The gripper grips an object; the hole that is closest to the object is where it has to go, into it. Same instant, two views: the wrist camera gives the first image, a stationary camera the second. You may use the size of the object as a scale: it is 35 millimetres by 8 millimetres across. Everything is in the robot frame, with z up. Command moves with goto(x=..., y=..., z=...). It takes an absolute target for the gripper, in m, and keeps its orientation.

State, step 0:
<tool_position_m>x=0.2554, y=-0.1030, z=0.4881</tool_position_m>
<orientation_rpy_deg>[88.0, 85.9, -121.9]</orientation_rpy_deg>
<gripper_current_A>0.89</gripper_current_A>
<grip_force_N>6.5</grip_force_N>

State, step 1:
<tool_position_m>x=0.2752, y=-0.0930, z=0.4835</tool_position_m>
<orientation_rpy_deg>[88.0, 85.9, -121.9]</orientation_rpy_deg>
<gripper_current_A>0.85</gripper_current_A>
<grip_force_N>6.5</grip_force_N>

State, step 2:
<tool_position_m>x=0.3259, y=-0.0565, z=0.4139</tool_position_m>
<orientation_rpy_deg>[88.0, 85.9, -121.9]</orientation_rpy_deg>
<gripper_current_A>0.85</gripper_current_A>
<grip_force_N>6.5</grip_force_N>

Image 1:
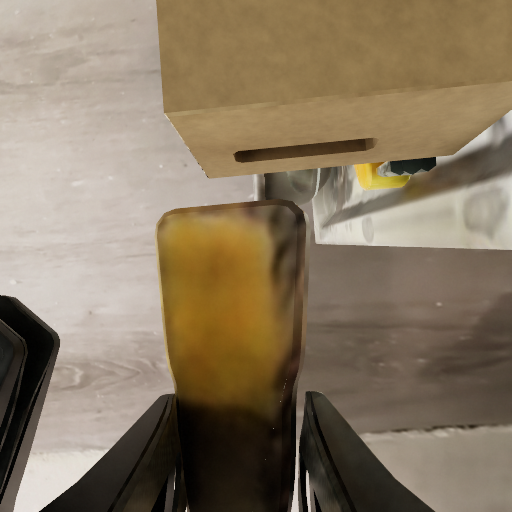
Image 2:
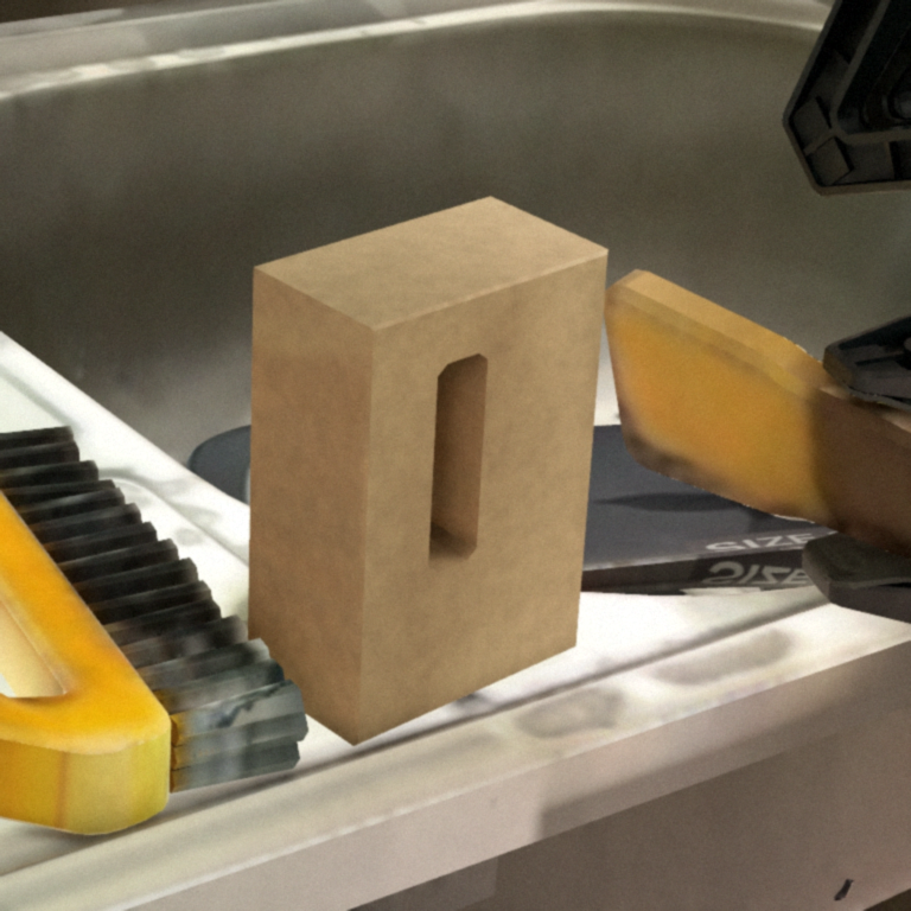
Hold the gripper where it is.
goto(x=0.3259, y=-0.0565, z=0.4139)
